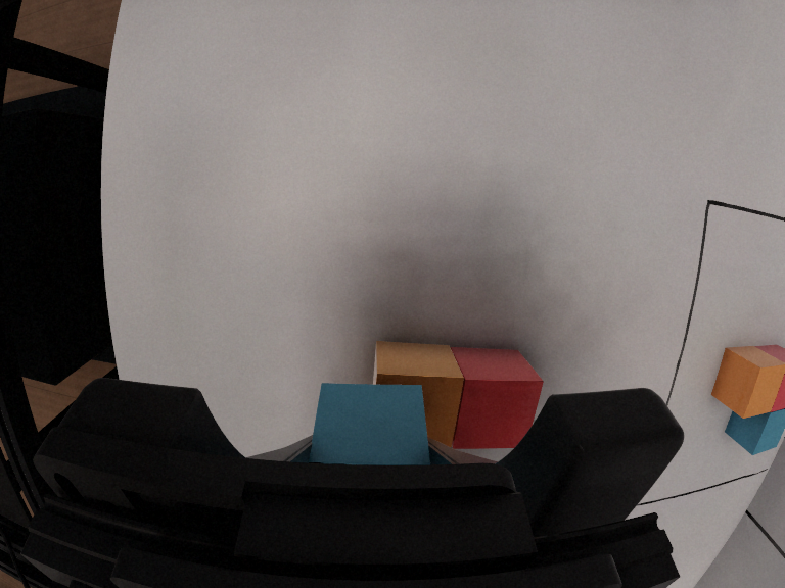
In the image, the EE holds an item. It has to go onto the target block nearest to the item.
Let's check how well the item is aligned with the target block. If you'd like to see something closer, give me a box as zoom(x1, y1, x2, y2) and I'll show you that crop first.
zoom(250, 268, 570, 588)
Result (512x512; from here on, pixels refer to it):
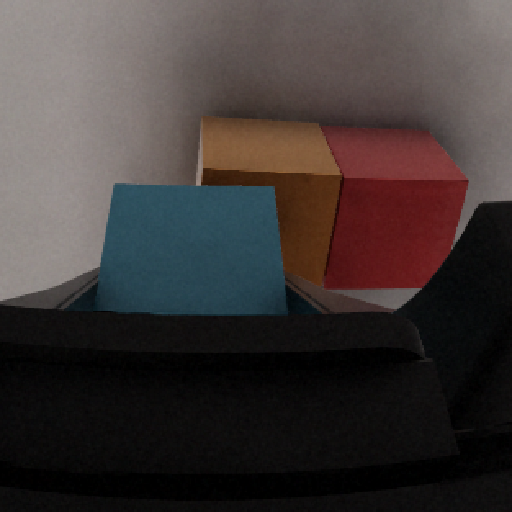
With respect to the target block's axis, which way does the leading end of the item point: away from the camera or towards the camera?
Towards
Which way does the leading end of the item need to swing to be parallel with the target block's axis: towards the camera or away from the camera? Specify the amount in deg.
14.1° away
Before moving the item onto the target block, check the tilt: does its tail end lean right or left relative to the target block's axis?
Left
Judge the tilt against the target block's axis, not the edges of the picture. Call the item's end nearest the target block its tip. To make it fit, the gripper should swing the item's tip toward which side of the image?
Left
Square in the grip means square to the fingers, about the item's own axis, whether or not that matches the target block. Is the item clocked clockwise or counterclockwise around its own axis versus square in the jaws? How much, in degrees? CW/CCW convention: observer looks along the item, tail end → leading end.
0.8° counterclockwise
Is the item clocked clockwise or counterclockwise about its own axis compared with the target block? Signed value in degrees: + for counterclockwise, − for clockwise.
+3.6
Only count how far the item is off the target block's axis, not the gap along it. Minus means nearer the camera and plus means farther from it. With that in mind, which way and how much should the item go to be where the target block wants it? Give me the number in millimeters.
+9 mm
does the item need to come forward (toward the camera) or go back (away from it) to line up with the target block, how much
back, 9 mm
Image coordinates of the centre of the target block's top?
x=265, y=232
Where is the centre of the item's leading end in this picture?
x=193, y=239
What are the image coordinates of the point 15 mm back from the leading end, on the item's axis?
x=192, y=282
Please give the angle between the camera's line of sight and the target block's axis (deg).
32.5
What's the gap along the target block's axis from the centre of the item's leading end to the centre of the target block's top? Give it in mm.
15 mm
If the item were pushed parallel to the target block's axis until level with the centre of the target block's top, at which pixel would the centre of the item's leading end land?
x=193, y=211
